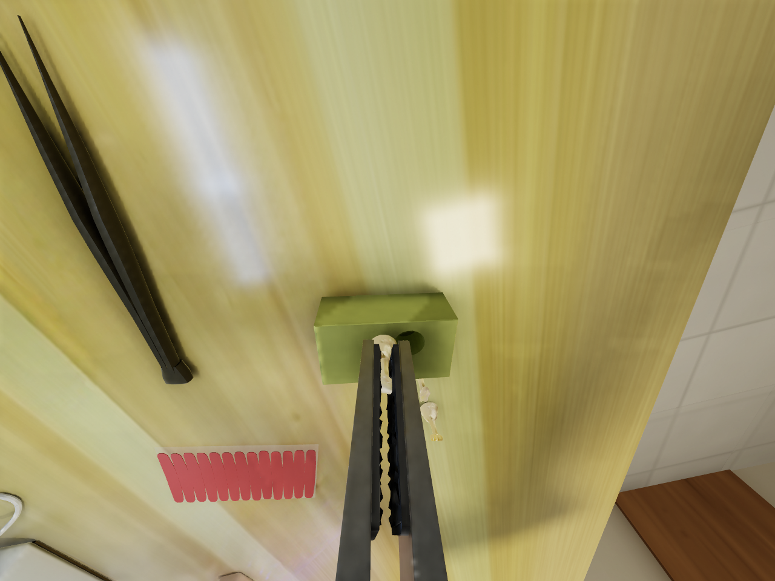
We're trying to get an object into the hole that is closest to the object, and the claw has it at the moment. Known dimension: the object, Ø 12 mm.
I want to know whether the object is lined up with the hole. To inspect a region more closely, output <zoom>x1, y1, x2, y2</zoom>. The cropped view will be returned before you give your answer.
<zoom>300, 270, 430, 400</zoom>
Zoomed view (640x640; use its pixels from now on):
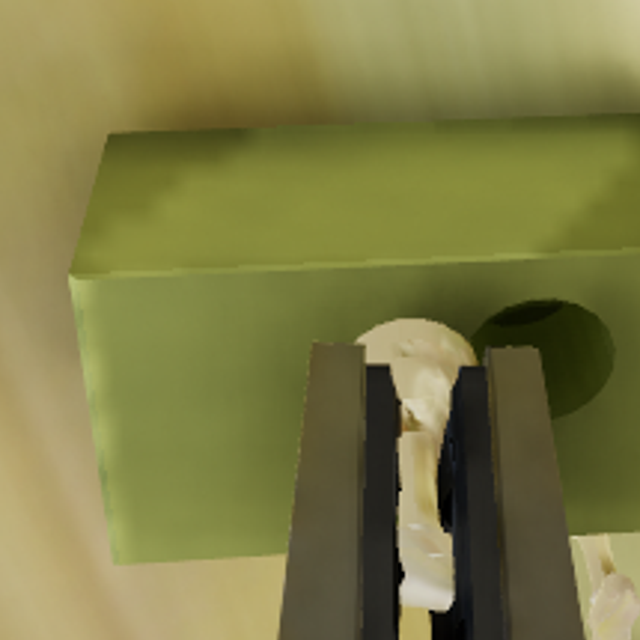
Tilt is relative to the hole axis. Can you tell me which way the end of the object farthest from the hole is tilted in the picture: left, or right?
Left
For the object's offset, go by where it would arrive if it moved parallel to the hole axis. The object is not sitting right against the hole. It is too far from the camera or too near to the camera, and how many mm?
Too near to the camera, by 4.5 mm.
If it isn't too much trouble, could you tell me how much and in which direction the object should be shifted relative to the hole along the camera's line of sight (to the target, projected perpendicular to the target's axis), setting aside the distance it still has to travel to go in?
4.5 mm away from the camera
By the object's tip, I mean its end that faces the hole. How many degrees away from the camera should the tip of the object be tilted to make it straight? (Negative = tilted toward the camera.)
-1.8°
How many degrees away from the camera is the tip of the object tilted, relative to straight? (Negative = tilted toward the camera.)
1.8°
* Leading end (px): (409, 376)
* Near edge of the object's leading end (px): (397, 318)
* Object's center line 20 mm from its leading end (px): (420, 549)
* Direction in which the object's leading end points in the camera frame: [-0.05, -0.43, 0.90]
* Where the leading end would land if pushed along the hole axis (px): (406, 346)
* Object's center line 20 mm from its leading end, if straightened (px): (429, 554)
